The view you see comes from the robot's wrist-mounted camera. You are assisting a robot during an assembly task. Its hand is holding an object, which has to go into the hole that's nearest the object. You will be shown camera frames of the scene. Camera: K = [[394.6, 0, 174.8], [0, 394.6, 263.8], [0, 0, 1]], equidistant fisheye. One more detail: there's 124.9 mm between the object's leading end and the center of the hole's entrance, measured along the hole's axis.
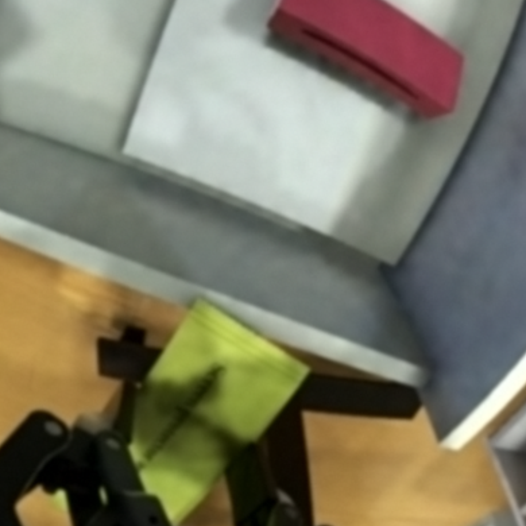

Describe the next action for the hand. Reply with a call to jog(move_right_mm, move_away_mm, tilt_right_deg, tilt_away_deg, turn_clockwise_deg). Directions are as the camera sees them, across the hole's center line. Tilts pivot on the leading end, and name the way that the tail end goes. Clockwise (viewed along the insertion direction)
jog(0.9, 0.7, 11, 0, 0)

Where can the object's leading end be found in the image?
(258, 335)

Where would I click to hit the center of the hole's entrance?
(364, 63)

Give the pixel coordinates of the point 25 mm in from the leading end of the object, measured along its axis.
(222, 383)

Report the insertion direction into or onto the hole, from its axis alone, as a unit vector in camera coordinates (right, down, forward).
[0.38, -0.92, -0.10]

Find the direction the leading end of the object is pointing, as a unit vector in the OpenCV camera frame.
[0.55, -0.83, -0.14]

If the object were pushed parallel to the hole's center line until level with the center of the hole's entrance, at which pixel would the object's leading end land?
(363, 61)

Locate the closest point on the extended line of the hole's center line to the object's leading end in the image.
(261, 336)

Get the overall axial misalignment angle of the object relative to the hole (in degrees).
11
